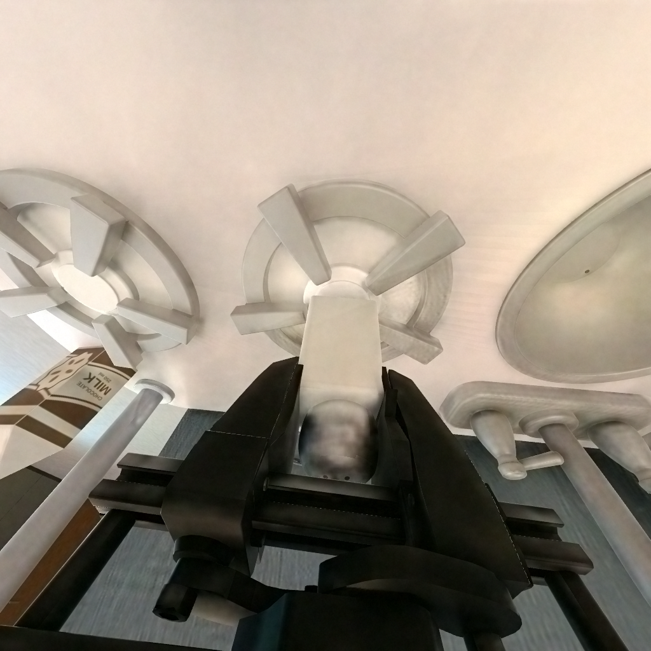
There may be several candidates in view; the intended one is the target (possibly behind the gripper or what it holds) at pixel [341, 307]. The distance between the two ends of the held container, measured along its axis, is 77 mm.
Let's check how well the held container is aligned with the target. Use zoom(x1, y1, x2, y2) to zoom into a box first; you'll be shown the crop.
zoom(180, 240, 470, 530)
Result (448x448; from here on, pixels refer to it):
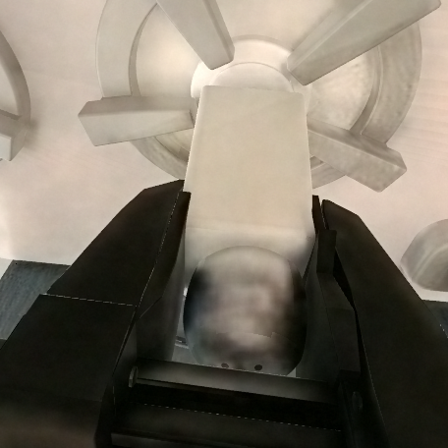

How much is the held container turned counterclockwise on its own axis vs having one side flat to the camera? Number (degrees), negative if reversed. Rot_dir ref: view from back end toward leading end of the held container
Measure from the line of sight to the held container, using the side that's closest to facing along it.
-3

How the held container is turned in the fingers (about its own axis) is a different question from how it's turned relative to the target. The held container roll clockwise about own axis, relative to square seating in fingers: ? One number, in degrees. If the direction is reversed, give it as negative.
-1

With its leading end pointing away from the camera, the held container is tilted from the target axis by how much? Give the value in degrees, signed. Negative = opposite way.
4

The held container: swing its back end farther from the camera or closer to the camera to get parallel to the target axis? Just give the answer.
Farther
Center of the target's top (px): [250, 103]
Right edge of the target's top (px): [295, 105]
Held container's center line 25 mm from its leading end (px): [246, 177]
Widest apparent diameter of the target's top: 89 px
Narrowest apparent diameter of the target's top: 73 px
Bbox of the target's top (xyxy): [207, 63, 295, 137]
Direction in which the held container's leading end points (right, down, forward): [0.09, -0.58, 0.81]
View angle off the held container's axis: 35°
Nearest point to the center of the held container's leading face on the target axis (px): [248, 131]
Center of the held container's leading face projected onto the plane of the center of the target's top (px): [250, 102]
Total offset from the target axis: 0.6 mm
